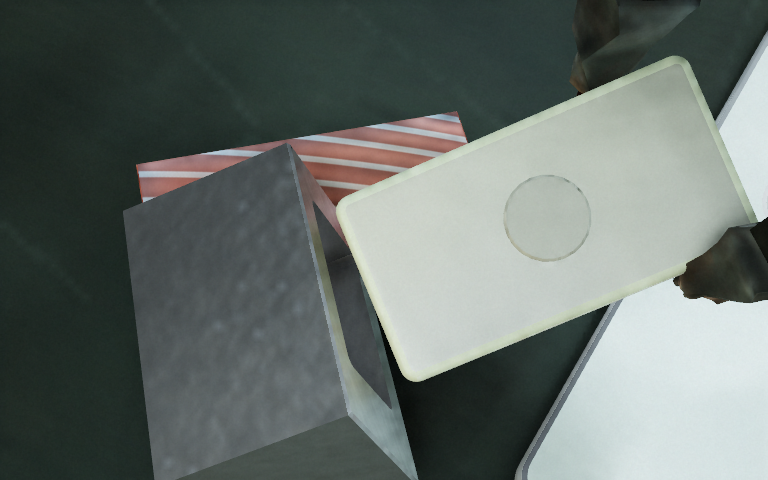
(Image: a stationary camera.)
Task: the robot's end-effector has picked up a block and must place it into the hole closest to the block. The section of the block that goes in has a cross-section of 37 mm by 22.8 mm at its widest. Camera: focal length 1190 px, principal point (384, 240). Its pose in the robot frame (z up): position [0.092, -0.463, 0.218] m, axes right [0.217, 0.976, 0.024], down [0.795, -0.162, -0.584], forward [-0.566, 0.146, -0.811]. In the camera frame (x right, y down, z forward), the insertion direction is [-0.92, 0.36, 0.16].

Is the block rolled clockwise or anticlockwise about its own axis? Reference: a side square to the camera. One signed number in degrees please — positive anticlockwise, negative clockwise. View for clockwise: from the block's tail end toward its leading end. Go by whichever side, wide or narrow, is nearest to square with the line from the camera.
-3

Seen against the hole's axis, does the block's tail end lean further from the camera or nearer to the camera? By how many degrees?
Further, 8°

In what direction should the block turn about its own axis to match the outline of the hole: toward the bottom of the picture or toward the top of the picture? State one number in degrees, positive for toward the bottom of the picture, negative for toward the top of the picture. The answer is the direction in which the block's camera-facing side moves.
-29

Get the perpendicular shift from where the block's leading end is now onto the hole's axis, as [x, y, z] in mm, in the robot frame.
[0.0, 0.2, -0.5]

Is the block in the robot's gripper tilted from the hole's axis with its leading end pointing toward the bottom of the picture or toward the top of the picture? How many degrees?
Down, 1°

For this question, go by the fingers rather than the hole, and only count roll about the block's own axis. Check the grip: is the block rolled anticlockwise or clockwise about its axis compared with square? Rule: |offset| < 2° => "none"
Anticlockwise
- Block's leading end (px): (370, 295)
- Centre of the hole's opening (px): (352, 304)
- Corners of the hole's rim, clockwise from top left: (310, 197), (353, 254), (393, 412), (349, 363)
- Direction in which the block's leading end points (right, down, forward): [-0.93, 0.37, 0.01]
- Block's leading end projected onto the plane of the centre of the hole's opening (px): (351, 303)
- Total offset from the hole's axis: 0.05 cm
